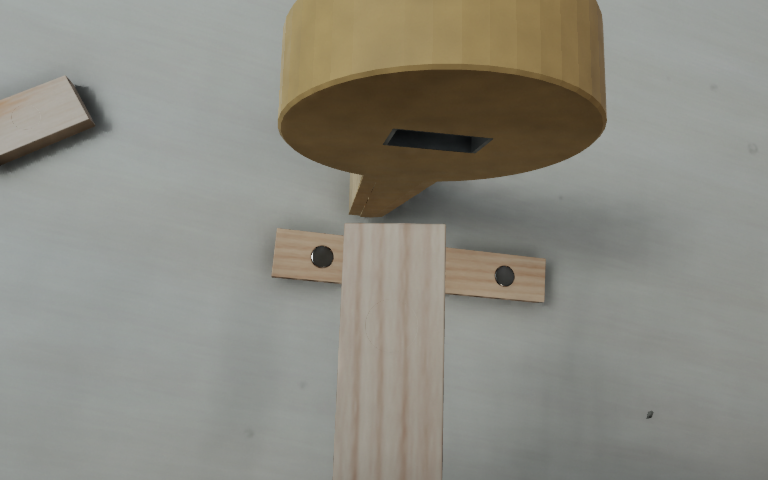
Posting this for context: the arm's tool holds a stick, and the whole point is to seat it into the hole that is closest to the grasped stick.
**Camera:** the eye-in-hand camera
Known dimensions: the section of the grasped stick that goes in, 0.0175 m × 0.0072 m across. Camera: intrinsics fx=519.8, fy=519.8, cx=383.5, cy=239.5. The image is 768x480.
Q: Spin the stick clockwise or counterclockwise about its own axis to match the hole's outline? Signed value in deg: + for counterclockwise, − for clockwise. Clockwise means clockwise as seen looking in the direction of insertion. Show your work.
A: Across its leading end, its midline runs from [347, 225] to [446, 227]
Matched to the hole, that would run from [347, 222] to [443, 230]
So it's rolled about 18° counterclockwise
=> -18
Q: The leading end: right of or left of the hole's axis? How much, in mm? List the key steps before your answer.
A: Leading end at [396, 226], hole at [436, 141]
Gap along the axis ≈ 22.2 mm
Pushed straight in, it lands at [399, 107]
Its miss has a component of 38.0 px left
Scale that way ≈ 4.99 px/mm
Offset = 38.0 / 4.99 = 7.6 mm
=> left, 7.6 mm
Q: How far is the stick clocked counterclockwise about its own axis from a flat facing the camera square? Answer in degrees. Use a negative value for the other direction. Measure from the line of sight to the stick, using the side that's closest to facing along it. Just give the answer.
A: +5
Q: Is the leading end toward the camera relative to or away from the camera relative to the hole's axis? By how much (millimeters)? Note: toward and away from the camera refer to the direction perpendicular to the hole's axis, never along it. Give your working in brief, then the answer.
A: Leading end at [396, 226], hole at [436, 141]
Gap along the axis ≈ 22.2 mm
Pushed straight in, it lands at [399, 107]
Its miss has a component of 33.7 px toward the camera
Scale that way ≈ 1.81 px/mm
Offset = 33.7 / 1.81 = 18.6 mm
=> toward, 18.6 mm
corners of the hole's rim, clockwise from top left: [397, 129], [488, 138], [472, 152], [387, 144]
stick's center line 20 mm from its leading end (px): [392, 341]
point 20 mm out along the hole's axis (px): [435, 232]
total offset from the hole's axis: 20.1 mm
